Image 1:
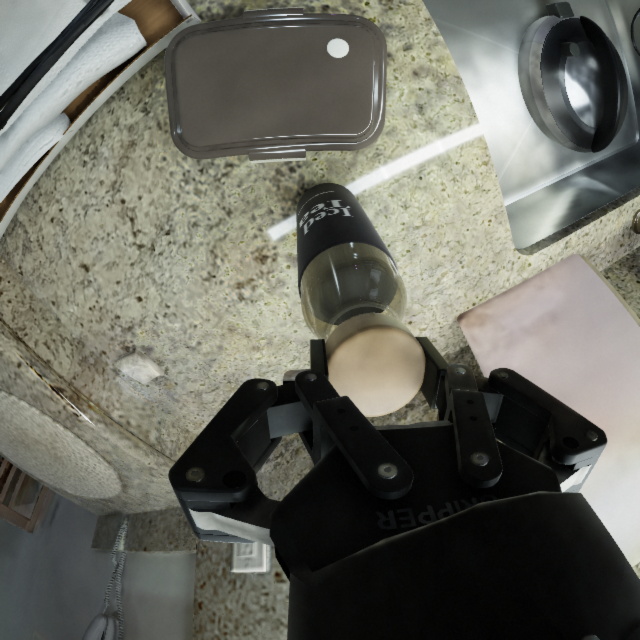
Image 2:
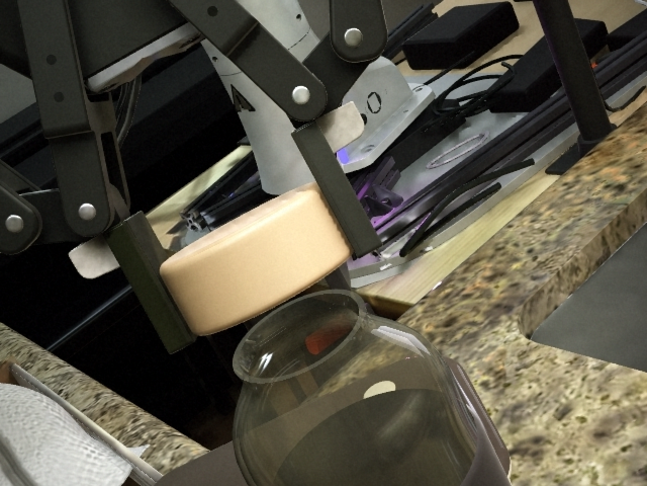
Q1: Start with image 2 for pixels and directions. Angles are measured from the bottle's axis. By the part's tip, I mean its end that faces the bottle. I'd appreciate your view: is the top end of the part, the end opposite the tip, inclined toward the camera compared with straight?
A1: No
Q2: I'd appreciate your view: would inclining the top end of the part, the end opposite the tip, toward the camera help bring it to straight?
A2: Yes
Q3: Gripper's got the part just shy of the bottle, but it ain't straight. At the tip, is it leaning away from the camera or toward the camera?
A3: Toward
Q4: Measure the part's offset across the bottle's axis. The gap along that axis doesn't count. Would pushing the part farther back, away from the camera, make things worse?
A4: No
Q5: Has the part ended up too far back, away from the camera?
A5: No
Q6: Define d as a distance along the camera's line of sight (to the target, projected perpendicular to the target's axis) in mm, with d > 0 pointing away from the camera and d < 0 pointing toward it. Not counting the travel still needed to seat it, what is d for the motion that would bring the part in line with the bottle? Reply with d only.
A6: 2.6
